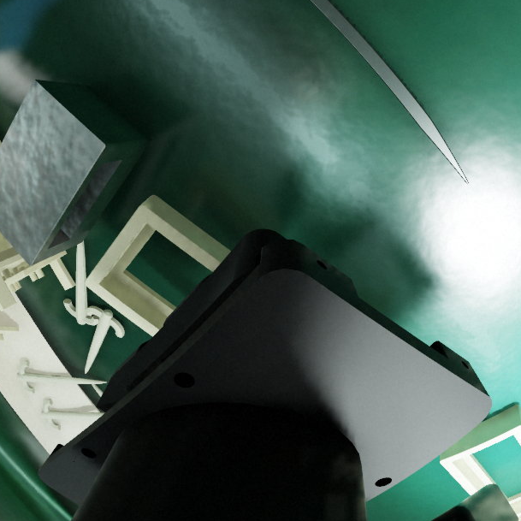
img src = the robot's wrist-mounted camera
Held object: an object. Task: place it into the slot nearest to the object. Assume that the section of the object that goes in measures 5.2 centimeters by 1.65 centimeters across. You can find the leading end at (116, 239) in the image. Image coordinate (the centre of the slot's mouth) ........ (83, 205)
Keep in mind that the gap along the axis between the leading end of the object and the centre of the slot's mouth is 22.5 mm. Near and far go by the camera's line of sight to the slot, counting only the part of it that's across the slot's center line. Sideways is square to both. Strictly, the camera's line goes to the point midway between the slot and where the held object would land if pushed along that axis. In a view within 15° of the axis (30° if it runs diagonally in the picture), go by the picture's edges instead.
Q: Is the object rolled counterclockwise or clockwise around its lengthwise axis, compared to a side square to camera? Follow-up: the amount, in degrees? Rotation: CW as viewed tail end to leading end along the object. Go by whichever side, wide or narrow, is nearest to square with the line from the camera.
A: counterclockwise, 31°

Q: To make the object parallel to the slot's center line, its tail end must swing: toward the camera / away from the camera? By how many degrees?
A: toward, 7°

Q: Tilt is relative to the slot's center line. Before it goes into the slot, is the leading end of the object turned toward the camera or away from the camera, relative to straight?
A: toward

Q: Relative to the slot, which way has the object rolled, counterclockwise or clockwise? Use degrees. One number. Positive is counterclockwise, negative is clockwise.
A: -1

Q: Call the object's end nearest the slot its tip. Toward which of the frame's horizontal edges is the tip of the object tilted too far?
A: Toward the bottom edge
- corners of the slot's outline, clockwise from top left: (101, 163), (122, 159), (69, 239), (47, 249)
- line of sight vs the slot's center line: 72°
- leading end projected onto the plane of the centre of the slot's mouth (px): (82, 207)
